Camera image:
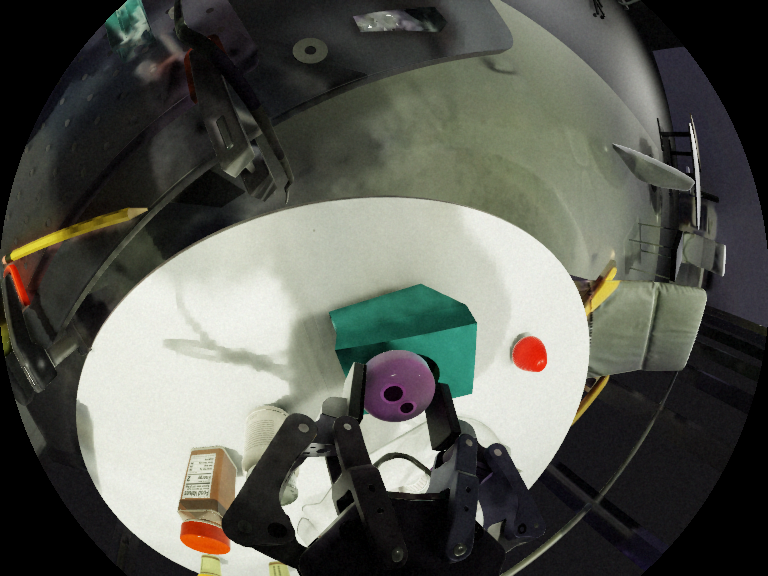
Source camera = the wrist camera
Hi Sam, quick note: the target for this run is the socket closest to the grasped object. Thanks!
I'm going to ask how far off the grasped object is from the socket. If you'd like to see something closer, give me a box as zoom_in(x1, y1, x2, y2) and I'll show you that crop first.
zoom_in(270, 260, 430, 420)
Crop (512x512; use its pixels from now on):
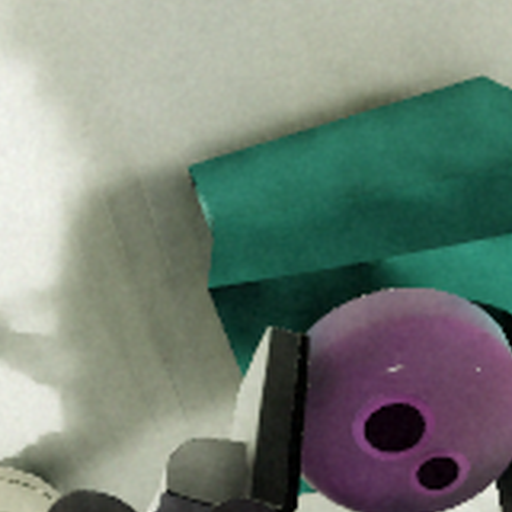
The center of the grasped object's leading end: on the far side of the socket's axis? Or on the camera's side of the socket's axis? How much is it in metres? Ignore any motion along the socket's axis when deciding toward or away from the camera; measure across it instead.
0.0162 m to the camera's side
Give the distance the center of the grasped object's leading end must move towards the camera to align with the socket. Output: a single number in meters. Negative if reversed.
-0.0162
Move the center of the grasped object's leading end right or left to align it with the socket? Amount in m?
0.0061 m right
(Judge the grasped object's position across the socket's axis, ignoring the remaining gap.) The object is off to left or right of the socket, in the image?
Left
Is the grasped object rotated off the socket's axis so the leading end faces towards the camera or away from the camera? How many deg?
14° away
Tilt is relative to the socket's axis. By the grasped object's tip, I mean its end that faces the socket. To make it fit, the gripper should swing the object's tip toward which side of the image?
Right
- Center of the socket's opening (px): (427, 384)
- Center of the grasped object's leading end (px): (397, 387)
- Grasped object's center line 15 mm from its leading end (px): (409, 434)
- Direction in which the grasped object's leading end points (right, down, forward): [-0.11, -0.25, 0.96]
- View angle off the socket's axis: 49°
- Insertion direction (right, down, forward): [-0.07, -0.48, 0.88]
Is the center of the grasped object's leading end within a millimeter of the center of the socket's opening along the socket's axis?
No
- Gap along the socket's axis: 0.0137 m
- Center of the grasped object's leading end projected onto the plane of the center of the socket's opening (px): (391, 337)
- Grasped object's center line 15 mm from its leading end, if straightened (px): (406, 448)
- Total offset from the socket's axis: 0.0173 m
